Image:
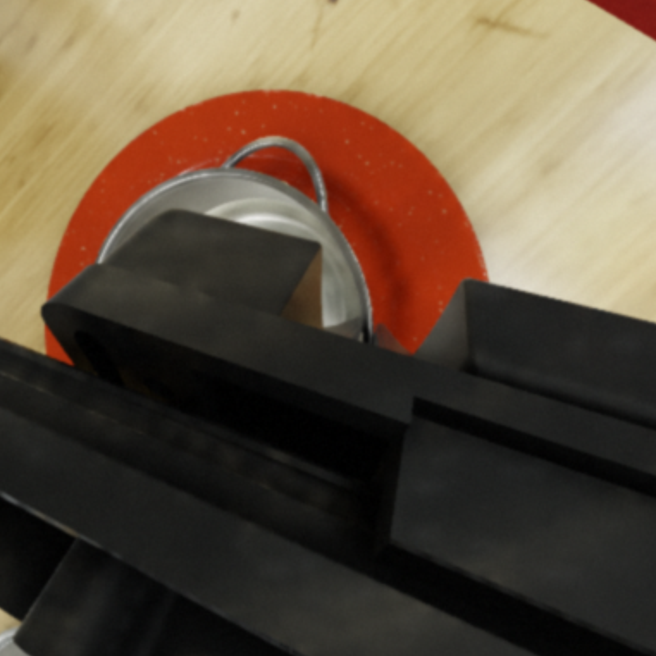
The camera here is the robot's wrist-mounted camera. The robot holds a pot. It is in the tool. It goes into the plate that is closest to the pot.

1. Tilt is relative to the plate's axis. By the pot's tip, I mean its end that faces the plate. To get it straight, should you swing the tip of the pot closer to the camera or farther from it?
farther
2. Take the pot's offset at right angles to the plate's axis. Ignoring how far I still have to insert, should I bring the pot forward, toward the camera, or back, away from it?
I should bring it back.
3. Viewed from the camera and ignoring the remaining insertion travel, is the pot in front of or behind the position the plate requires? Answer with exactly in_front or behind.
in_front
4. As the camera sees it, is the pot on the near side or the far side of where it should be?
the near side
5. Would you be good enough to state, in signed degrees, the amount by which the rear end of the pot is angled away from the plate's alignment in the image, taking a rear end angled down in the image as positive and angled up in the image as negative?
+6°
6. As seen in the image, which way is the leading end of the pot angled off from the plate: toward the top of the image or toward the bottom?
top
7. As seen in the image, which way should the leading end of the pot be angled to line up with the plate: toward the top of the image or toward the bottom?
bottom
